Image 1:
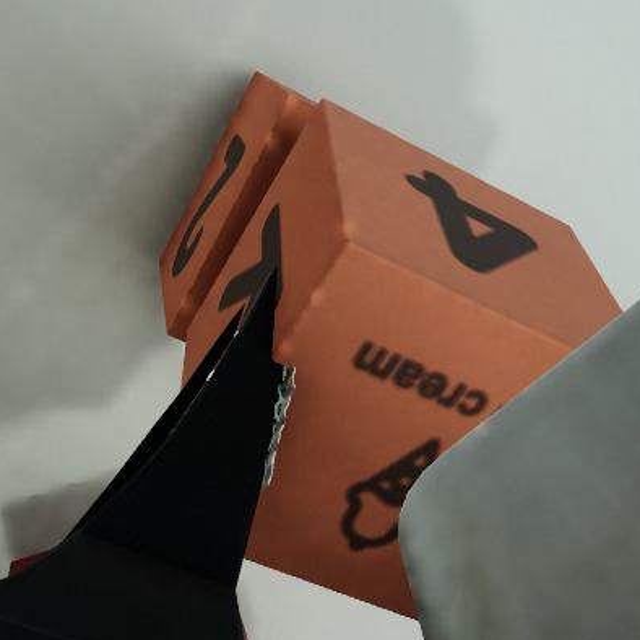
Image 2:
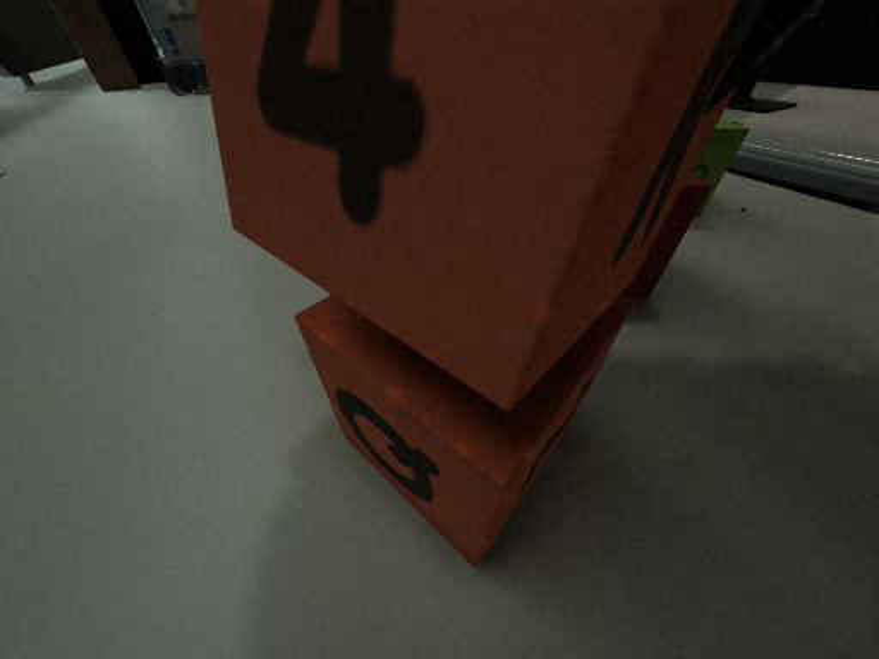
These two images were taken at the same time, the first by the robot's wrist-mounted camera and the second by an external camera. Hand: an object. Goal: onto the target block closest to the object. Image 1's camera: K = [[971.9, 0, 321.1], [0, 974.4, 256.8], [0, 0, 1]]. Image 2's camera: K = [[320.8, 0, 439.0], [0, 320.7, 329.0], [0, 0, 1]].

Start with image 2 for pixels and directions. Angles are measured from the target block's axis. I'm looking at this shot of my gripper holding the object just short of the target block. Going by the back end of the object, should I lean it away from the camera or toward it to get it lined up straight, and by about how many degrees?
Toward the camera, 11.9°

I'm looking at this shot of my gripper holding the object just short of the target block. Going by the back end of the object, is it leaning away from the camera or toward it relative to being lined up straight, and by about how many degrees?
Away from the camera, 11.9°

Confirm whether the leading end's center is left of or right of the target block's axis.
left

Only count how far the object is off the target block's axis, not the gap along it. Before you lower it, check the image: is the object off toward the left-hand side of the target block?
Yes

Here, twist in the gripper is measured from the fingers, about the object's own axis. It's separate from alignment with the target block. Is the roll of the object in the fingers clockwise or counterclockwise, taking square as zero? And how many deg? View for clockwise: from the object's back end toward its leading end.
counterclockwise, 0.3 deg

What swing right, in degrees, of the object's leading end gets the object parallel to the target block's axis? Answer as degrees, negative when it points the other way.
9.1

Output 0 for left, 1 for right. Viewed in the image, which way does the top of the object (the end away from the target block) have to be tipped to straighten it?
0

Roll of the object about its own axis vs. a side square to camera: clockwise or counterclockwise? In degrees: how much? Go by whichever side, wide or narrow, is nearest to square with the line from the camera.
clockwise, 33.6 deg

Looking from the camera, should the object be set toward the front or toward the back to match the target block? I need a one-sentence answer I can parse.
It should be set toward the back.

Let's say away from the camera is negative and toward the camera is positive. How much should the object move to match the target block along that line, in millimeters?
-1.8 mm
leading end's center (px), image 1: (375, 278)
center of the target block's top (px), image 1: (344, 272)
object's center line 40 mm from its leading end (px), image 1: (405, 422)
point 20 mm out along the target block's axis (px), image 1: (369, 306)
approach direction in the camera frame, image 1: [-0.19, -0.27, 0.95]
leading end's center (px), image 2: (453, 259)
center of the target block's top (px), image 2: (467, 307)
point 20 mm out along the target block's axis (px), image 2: (475, 209)
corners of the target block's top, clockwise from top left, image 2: (289, 315), (451, 227), (637, 299), (506, 490)
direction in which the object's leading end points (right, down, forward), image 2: [-0.17, 0.83, 0.53]
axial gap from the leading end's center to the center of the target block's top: 0.0120 m
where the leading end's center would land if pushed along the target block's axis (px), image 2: (451, 312)
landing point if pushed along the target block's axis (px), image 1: (360, 260)

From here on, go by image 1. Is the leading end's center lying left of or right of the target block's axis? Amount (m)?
right, 0.0029 m

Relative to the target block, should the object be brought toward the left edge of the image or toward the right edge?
It should be brought toward the left edge.
